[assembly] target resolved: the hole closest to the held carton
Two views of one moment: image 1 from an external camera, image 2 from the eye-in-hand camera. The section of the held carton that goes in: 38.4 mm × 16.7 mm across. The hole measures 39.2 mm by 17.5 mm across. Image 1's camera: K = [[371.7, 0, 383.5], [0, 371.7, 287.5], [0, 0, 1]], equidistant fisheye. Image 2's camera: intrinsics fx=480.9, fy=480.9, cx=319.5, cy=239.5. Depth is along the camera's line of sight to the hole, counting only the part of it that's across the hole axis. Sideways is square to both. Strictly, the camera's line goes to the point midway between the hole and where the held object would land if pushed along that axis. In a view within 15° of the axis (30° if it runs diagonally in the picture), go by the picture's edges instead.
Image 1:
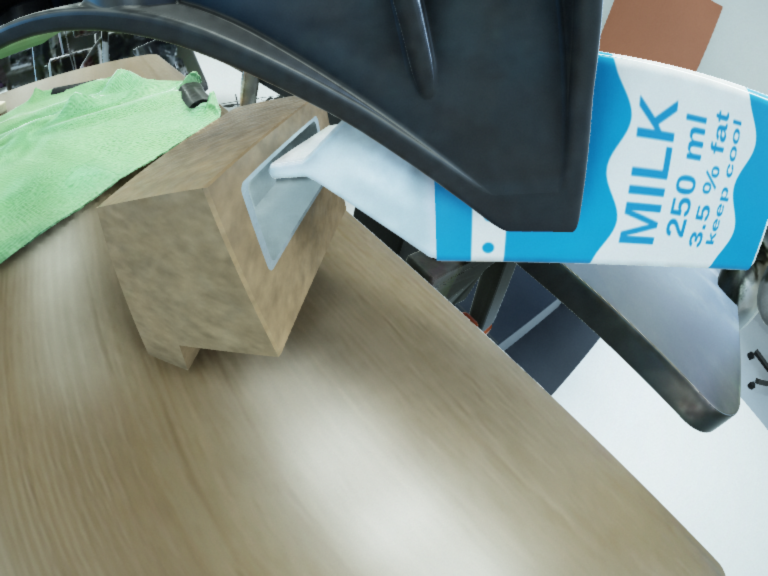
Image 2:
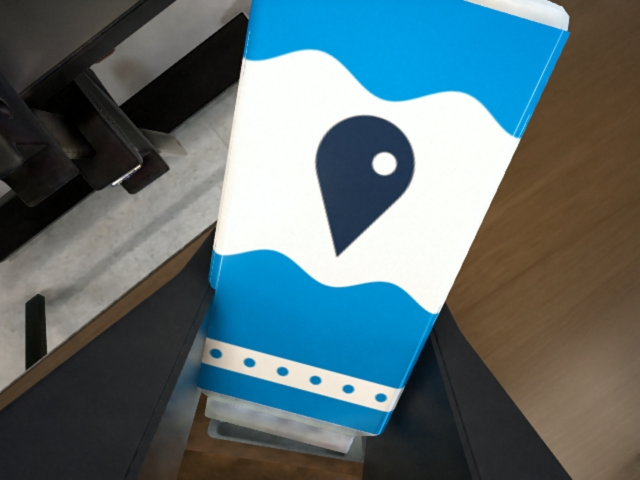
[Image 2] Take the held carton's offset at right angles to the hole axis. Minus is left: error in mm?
-3 mm

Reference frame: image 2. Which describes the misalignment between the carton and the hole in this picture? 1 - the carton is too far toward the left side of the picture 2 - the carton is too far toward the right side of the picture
1

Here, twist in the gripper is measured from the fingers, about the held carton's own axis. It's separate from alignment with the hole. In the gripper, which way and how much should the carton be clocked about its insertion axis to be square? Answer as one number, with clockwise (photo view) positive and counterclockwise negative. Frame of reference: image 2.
-6°

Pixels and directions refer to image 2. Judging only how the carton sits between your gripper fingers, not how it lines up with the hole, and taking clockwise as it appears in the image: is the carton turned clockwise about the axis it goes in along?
Yes

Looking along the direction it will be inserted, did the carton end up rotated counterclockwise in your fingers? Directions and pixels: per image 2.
No

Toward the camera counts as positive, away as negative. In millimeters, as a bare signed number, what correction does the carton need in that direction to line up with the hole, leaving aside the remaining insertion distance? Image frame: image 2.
-7

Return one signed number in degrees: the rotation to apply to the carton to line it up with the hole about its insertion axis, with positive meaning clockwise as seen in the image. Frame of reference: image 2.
-7

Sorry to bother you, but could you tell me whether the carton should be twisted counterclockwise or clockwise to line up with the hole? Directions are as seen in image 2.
Counterclockwise
